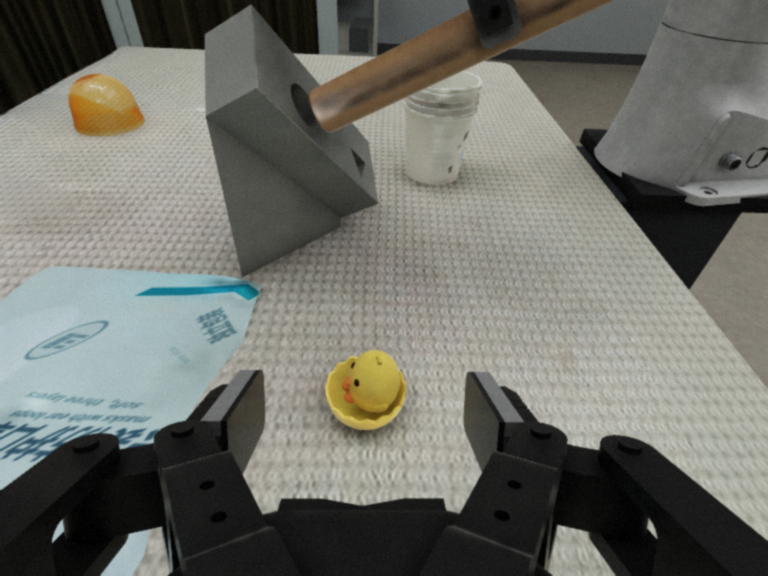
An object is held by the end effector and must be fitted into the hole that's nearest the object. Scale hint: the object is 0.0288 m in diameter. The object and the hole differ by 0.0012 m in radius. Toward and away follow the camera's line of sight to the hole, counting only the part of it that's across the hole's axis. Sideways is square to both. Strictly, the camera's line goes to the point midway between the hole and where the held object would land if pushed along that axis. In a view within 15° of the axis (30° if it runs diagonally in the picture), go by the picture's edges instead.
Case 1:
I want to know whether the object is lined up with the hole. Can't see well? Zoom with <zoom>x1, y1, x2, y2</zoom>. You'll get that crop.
<zoom>210, 0, 460, 250</zoom>
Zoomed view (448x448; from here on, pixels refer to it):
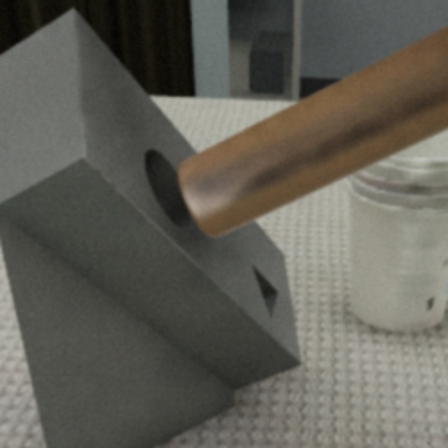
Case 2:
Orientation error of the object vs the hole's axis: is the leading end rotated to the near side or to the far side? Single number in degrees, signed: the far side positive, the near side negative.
0
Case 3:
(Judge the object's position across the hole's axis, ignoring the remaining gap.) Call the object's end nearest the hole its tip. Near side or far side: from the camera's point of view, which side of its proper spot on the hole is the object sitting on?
Near side
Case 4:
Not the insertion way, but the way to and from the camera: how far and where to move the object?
10 mm farther from the camera
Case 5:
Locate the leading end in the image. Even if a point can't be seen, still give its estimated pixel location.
(197, 201)
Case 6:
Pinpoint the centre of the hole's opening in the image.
(169, 190)
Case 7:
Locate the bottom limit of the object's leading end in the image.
(215, 238)
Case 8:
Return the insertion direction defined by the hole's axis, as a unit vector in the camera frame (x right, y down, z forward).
[-0.89, 0.27, 0.36]
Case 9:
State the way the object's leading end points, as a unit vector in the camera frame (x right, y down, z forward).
[-0.89, 0.27, 0.36]
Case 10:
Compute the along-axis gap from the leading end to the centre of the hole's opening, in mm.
12 mm
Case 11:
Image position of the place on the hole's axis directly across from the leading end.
(196, 176)
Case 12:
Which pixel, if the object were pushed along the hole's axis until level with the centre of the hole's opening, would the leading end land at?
(170, 214)
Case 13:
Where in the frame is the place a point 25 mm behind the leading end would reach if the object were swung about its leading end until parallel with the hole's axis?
(255, 172)
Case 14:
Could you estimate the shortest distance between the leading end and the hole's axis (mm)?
13 mm
